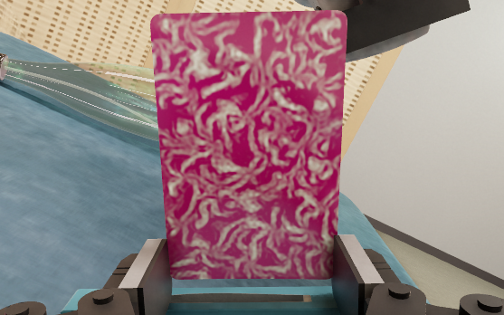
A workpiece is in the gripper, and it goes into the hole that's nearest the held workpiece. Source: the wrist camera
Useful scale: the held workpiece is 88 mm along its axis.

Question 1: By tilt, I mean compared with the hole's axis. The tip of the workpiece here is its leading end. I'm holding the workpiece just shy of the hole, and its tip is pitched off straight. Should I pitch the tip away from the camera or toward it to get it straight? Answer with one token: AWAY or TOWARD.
TOWARD
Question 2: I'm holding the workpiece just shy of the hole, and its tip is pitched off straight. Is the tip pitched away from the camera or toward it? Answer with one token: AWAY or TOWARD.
AWAY
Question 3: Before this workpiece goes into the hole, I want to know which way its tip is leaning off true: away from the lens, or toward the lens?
Away from the lens
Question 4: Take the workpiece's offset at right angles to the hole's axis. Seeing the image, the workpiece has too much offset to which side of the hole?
The right
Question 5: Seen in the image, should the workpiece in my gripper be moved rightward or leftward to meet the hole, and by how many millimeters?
Leftward, 13.5 mm
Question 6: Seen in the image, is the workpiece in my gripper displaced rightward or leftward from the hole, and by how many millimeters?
Rightward, 13.5 mm
